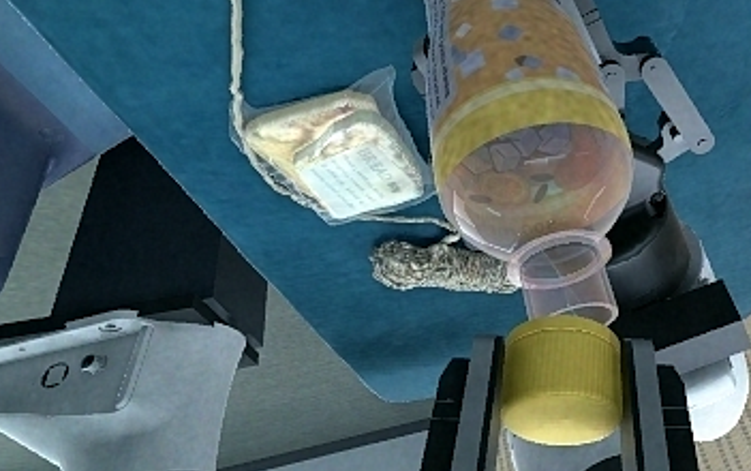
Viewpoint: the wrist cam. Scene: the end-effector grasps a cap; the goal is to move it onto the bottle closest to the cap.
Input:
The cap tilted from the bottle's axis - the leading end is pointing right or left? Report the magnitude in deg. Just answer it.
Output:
14° right
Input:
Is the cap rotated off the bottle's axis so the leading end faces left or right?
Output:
right
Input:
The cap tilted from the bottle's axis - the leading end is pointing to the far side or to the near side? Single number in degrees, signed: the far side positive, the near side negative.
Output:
+14
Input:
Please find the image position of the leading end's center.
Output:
x=562, y=347
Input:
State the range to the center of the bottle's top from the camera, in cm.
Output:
15.1 cm
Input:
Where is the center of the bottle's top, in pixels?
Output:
x=575, y=323
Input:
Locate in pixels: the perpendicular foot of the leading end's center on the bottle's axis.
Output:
x=581, y=346
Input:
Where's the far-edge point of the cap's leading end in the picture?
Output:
x=567, y=375
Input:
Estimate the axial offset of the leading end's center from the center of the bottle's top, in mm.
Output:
6.7
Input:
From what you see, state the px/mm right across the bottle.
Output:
3.6
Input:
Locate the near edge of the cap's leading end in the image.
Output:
x=557, y=315
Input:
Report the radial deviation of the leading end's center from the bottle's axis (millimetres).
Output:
6.0
